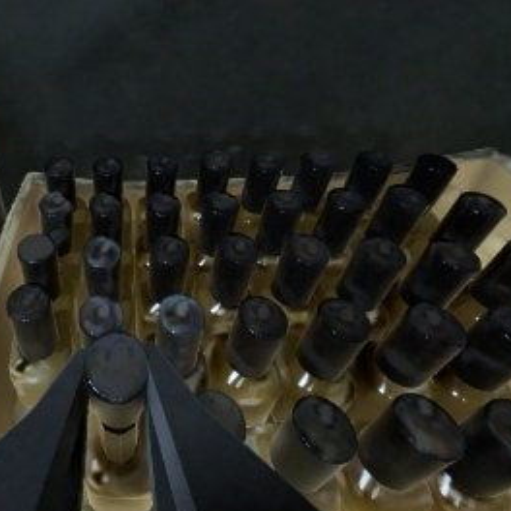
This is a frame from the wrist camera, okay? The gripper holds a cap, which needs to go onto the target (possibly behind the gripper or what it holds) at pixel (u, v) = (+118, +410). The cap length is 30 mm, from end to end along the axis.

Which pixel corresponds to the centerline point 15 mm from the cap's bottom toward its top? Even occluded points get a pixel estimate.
(117, 381)
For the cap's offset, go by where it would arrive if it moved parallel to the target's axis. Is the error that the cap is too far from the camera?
Yes
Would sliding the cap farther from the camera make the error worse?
Yes
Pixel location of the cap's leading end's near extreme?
(119, 429)
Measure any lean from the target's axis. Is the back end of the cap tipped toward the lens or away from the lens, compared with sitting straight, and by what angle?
Toward the lens, 8.3°
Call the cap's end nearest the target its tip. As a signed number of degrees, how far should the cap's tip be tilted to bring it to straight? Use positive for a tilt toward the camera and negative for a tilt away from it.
+8.3°
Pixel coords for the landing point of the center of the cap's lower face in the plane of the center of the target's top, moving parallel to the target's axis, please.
(118, 400)
